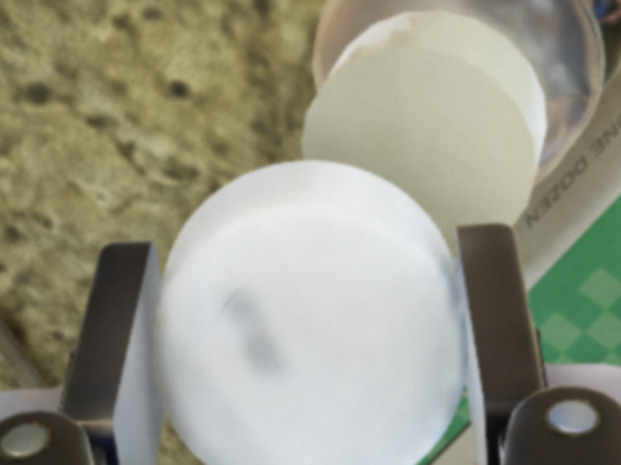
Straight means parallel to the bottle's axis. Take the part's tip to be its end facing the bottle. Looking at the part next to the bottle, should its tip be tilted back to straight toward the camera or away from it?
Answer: Its tip should be tilted back toward the camera.
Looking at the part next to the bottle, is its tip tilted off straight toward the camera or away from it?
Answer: Its tip is tilted off away from the camera.
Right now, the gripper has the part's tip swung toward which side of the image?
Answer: Left
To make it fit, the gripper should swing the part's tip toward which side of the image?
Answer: Right
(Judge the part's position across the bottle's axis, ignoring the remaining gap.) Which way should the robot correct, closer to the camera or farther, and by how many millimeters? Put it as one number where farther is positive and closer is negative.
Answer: -14.6 mm
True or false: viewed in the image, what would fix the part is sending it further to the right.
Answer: True
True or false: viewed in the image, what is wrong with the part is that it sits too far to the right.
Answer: False
